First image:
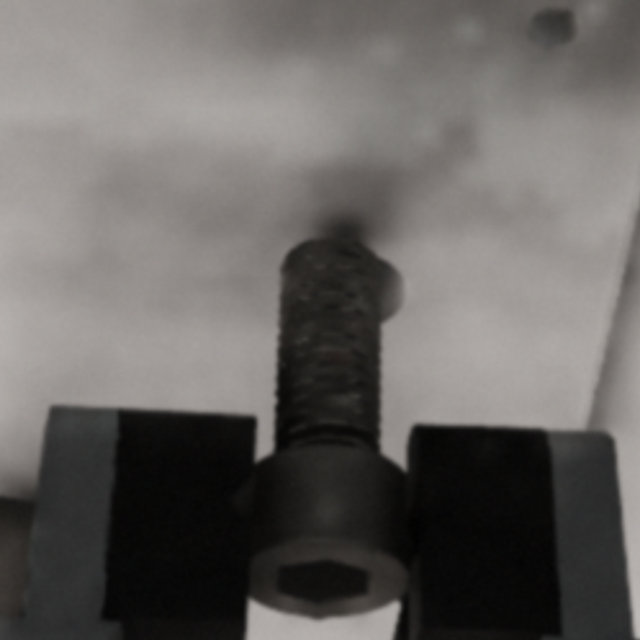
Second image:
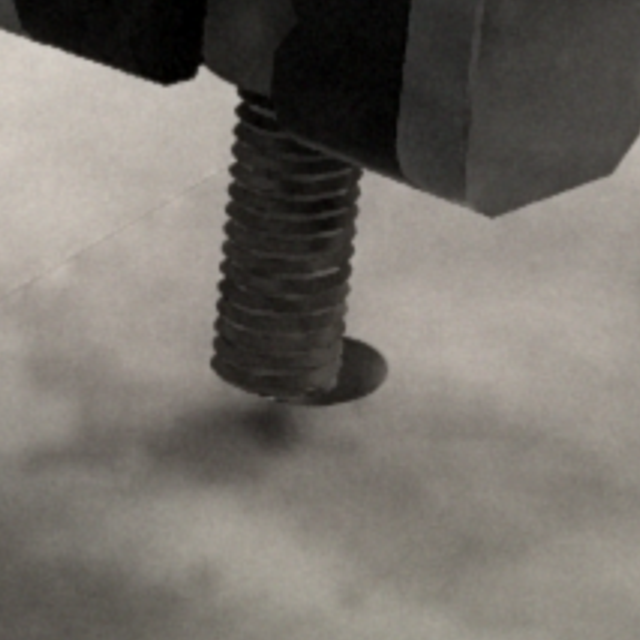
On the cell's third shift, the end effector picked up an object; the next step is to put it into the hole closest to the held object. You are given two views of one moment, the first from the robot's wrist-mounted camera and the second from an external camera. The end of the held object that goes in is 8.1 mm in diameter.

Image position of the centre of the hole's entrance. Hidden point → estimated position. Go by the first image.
(353, 292)
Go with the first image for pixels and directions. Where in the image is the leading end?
(331, 263)
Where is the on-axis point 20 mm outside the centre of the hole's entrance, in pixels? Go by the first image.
(354, 475)
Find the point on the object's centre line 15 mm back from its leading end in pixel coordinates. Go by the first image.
(327, 423)
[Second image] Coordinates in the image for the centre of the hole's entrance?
(316, 368)
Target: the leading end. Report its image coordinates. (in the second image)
(274, 374)
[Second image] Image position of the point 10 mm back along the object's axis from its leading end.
(290, 226)
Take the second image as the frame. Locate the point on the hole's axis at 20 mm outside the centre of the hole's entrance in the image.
(311, 92)
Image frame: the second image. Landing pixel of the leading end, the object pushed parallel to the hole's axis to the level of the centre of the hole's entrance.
(275, 424)
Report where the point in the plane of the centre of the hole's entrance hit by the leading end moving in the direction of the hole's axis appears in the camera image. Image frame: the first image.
(331, 233)
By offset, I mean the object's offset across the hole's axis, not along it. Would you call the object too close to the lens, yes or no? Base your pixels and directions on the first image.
Yes
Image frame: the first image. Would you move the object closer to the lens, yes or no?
No
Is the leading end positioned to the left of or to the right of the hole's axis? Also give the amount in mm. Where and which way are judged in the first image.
1.9 mm left
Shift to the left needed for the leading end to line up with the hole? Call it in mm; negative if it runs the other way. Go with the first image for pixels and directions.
-1.9
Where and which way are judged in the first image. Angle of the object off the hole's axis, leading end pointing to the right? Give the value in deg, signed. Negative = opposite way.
1
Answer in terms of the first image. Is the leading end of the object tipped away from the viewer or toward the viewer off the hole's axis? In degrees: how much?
10° toward
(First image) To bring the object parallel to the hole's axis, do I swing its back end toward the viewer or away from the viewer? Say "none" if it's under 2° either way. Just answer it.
toward
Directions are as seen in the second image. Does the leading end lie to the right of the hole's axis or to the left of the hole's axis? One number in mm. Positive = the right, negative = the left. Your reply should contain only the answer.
-2.6
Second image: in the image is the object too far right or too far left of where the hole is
too far left
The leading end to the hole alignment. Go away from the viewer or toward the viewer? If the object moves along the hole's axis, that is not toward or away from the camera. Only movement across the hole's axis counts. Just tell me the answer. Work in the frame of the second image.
away
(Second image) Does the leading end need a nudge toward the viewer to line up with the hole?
no
